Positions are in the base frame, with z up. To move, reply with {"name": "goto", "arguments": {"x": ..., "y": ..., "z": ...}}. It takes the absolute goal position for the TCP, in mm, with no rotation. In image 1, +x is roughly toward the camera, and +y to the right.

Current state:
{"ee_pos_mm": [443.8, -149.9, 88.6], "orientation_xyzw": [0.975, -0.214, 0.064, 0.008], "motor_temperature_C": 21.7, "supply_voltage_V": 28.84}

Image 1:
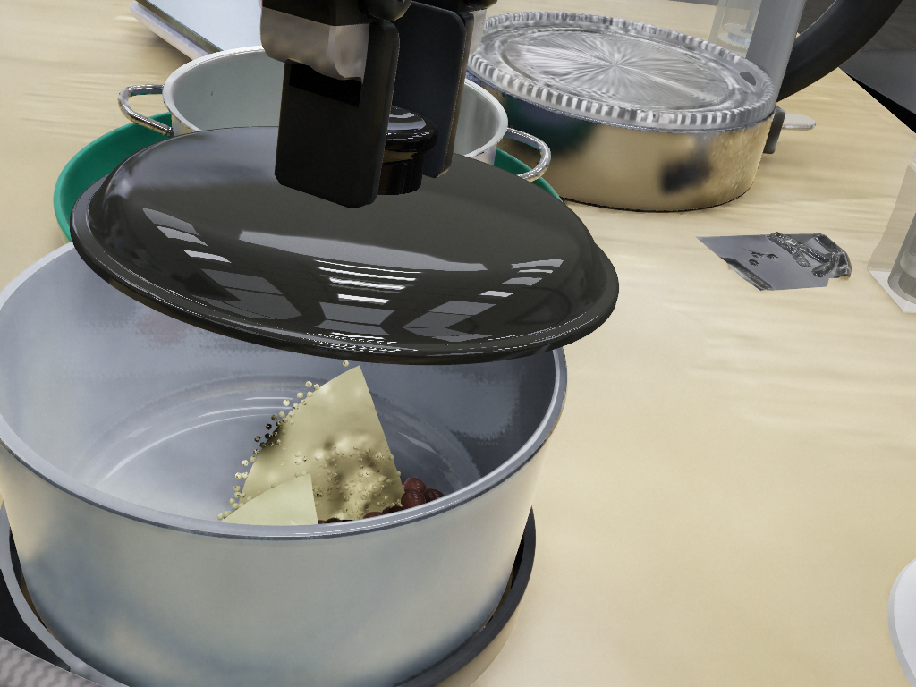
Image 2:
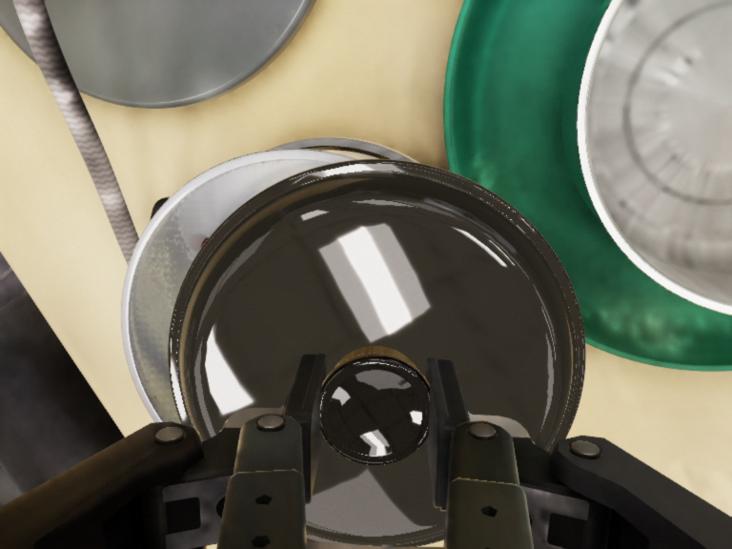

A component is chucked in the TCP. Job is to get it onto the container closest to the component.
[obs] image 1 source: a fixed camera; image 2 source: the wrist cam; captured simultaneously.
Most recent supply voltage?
28.84 V
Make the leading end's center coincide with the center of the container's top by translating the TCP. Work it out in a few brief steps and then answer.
Now at [443.8, -149.9, 88.6]
Move by [23.5, -11.2, -12.1]
x: 443.8 + 23.5 = 467.3
y: -149.9 - 11.2 = -161.1
z: 88.6 - 12.1 = 76.5
Final answer: {"name": "goto", "arguments": {"x": 467.3, "y": -161.1, "z": 76.5}}
